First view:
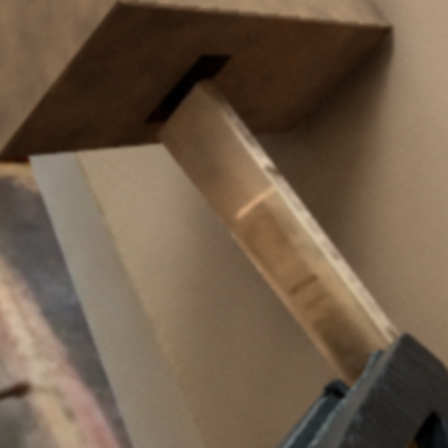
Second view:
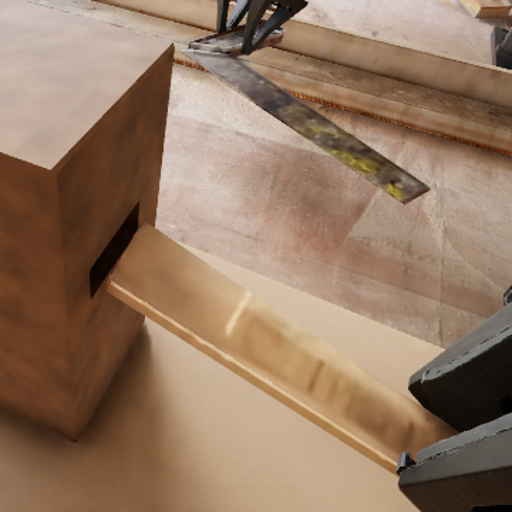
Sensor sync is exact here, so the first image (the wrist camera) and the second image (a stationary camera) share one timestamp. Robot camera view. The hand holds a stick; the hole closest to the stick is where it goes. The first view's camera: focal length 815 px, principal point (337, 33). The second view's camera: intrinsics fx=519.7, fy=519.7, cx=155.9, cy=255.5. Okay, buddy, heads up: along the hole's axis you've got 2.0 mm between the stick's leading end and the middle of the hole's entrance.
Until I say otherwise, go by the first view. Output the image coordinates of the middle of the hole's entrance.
(187, 89)

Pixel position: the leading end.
(180, 102)

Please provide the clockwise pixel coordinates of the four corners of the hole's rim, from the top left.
(202, 53), (233, 54), (174, 121), (142, 123)

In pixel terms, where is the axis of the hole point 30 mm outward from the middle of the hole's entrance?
(261, 213)

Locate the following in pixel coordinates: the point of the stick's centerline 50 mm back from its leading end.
(338, 307)

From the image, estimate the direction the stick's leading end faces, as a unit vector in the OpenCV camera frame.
[-0.63, -0.76, 0.15]

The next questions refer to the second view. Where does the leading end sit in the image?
(121, 250)

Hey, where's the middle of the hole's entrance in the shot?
(115, 248)

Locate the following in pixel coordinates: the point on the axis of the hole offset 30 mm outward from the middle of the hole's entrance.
(261, 303)

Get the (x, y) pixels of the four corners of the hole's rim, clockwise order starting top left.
(139, 199), (137, 230), (90, 301), (89, 270)

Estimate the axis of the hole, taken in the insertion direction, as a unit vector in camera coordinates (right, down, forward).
[-0.91, -0.34, 0.21]

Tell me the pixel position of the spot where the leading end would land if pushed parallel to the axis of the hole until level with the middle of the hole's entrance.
(112, 247)

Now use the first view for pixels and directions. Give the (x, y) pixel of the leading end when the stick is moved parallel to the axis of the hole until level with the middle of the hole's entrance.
(175, 95)

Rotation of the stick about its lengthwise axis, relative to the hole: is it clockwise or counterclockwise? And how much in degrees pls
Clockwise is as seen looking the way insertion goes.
Counterclockwise, 1.7°

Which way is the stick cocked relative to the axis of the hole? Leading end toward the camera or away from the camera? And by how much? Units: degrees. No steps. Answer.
Toward, 13.5°

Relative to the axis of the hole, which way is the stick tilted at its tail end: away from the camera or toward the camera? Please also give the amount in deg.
Away, 13.5°

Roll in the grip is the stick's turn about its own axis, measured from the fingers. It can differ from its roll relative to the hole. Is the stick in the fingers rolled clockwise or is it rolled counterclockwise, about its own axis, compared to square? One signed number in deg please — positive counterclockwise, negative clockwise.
2.6

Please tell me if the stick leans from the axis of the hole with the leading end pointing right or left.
Left

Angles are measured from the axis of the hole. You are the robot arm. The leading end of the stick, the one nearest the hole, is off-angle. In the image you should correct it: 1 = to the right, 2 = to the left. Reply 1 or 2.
1
